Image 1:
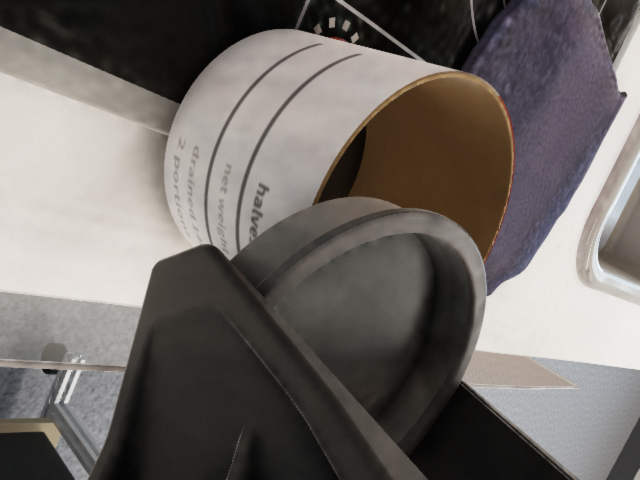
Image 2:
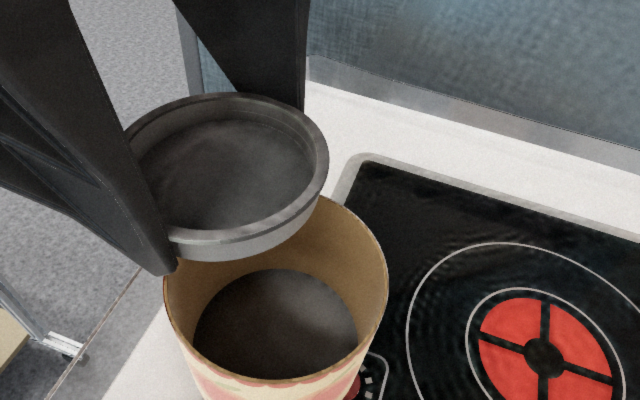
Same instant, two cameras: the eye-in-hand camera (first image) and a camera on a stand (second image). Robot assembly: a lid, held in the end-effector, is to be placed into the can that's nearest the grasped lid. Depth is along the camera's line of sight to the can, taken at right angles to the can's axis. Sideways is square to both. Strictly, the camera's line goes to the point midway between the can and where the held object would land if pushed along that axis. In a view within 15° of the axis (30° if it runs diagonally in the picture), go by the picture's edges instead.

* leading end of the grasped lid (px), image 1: (312, 347)
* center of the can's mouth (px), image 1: (417, 227)
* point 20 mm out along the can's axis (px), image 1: (497, 267)
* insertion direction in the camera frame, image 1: [-0.65, -0.39, 0.66]
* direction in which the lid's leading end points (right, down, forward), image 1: [-0.60, -0.43, 0.67]
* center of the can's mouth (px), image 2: (278, 271)
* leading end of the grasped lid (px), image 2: (224, 183)
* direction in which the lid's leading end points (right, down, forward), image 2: [-0.04, 0.68, 0.73]
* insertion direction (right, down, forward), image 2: [-0.08, 0.64, 0.77]
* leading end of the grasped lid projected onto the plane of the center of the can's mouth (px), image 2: (225, 192)
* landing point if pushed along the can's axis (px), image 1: (298, 336)

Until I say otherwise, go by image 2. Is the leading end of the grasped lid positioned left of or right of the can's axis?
left

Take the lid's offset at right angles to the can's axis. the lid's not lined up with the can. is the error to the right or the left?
to the left

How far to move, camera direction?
31.0 mm toward the camera.

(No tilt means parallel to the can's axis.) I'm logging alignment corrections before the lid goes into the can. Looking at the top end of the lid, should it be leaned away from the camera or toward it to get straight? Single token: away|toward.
toward

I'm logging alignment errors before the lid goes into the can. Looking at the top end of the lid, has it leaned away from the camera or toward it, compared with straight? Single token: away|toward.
away

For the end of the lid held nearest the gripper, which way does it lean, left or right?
left

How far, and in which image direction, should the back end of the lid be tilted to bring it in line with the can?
2° to the right
